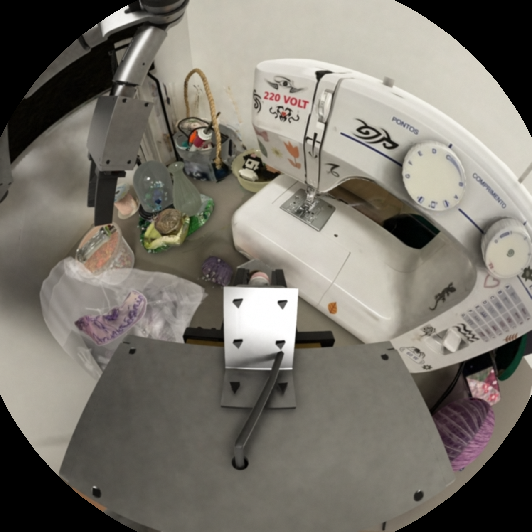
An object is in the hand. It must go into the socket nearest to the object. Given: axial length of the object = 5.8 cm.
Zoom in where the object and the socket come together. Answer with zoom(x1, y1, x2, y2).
zoom(200, 230, 300, 330)
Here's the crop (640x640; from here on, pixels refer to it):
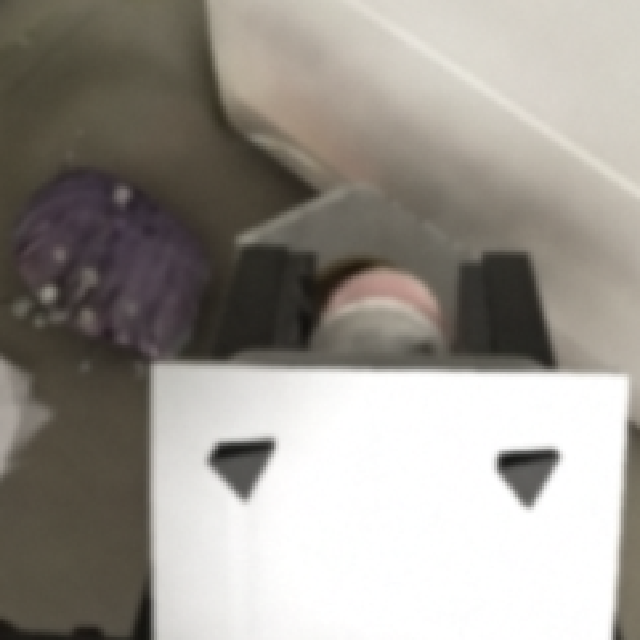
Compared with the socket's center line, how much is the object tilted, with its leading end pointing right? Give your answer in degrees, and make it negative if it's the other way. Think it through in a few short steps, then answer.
Leading end at (380, 330)
20 mm back along its center line: (380, 344)
If it were straight, that would be at (399, 343)
The difference has a component of 18.3 px left
At about 6.32 px/mm, that's 18.3 / 6.32 = 2.9 mm
Its tail end leans asin(2.9 / 20) = 8° that way, so its leading end points right
=> 8
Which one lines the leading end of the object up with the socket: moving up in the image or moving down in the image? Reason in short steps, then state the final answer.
Leading end at (380, 330), socket at (358, 322)
Gap along the axis ≈ 28.7 mm
Pushed straight in, it lands at (359, 314)
Its miss has a component of 7.9 px up in the image
Scale that way ≈ 5.14 px/mm
Offset = 7.9 / 5.14 = 1.5 mm
=> down
